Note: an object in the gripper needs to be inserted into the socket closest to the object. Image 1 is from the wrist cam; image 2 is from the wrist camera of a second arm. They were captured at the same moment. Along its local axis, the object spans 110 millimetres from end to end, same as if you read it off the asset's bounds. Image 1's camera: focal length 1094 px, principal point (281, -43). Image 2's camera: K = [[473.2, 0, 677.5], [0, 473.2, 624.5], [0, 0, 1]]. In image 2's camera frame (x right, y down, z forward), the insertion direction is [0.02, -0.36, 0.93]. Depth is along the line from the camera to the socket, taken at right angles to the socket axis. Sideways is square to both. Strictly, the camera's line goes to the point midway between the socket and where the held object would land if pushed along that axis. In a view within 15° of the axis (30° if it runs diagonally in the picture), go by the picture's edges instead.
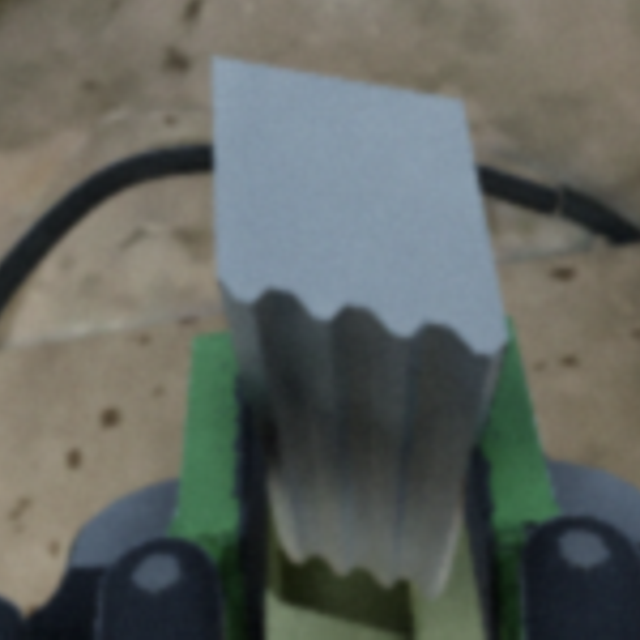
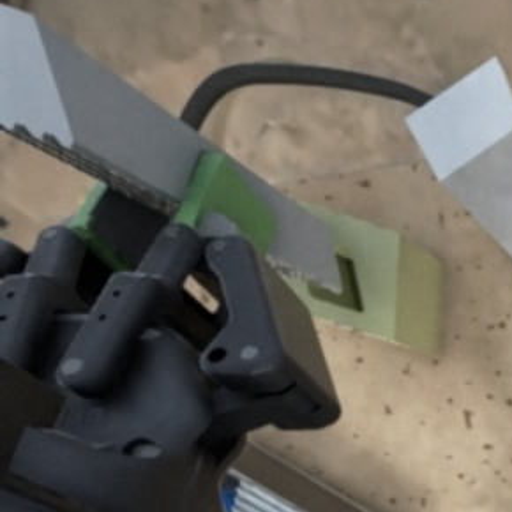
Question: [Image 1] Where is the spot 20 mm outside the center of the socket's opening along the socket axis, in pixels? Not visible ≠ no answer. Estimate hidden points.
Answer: (332, 510)
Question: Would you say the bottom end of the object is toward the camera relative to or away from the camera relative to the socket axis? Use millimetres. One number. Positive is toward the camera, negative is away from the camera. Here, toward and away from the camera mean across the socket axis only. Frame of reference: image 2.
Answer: 2.2
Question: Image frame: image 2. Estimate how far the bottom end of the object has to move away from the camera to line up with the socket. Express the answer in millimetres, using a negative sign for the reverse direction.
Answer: 2.2
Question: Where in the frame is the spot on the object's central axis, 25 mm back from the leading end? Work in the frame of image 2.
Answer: (264, 226)
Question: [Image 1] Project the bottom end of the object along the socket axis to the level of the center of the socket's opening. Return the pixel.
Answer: (354, 511)
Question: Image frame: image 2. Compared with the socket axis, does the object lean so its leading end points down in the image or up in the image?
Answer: down
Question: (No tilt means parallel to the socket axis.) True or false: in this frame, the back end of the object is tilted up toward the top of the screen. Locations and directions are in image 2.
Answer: True
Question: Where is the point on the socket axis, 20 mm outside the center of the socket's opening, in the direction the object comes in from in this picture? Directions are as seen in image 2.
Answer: (300, 259)
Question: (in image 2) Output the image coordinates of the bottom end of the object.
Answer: (306, 252)
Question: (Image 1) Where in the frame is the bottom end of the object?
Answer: (352, 490)
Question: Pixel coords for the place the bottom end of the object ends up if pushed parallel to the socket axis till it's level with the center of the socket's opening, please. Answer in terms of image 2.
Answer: (334, 265)
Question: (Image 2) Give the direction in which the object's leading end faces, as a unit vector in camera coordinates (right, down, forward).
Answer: [0.01, -0.30, 0.96]
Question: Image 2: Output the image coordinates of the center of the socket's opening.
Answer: (329, 273)
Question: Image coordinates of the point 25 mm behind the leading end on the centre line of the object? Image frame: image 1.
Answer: (351, 447)
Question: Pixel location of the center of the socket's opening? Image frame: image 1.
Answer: (336, 530)
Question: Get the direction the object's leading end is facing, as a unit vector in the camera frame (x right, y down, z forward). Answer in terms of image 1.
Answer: [0.06, 0.65, 0.76]
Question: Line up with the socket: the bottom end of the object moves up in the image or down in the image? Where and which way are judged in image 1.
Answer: down
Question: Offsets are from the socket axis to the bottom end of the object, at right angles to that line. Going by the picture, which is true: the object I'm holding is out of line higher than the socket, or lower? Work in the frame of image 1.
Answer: higher
